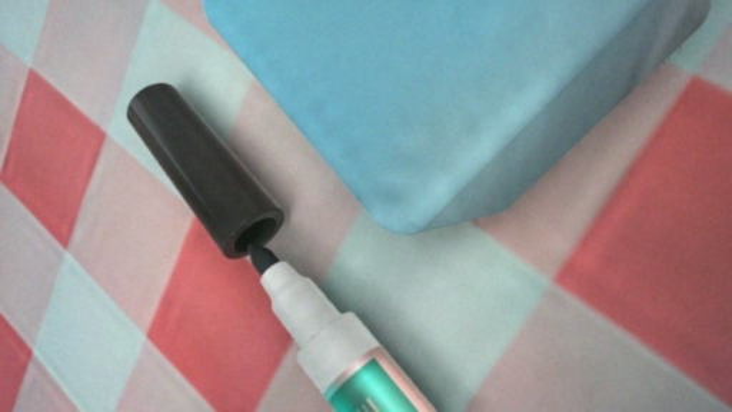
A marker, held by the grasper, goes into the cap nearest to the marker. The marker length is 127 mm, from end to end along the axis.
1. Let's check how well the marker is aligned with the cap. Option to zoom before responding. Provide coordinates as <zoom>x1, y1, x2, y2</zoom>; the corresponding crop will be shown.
<zoom>160, 180, 350, 370</zoom>
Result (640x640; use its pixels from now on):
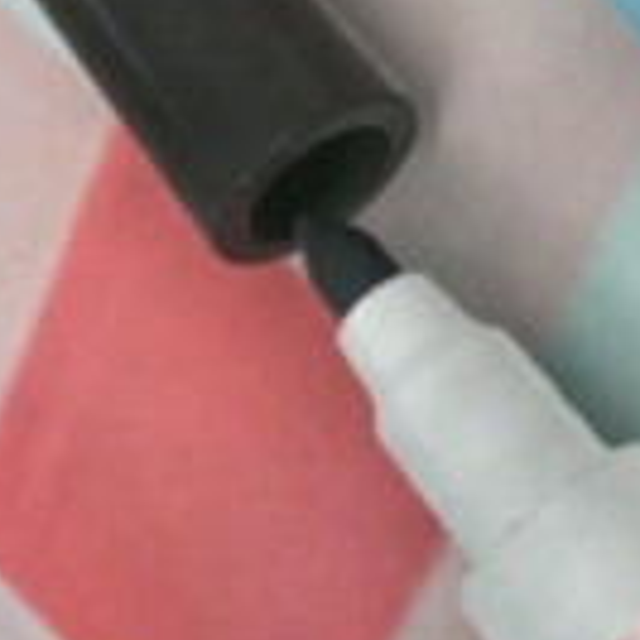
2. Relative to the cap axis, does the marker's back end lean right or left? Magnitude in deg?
right, 1°
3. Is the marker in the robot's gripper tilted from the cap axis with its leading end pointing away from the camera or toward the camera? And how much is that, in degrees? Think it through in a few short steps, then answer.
If it were straight, the marker would be seen about 67° from end-on
It's seen about 66° from end-on
Its back end leans 67 - 66 = 1° toward the camera, so its leading end points away from the camera
Answer: away, 1°
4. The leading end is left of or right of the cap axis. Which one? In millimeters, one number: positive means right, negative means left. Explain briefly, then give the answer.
Leading end at (304, 214), cap at (321, 184)
Gap along the axis ≈ 1.3 mm
Pushed straight in, it lands at (293, 199)
Its miss has a component of 31.4 px left
Scale that way ≈ 15.56 px/mm
Offset = 31.4 / 15.56 = 2.0 mm
Answer: -2.0
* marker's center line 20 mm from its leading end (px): (491, 445)
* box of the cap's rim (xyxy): [250, 125, 390, 241]
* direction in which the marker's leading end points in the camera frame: [-0.64, -0.69, 0.34]
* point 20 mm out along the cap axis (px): (504, 414)
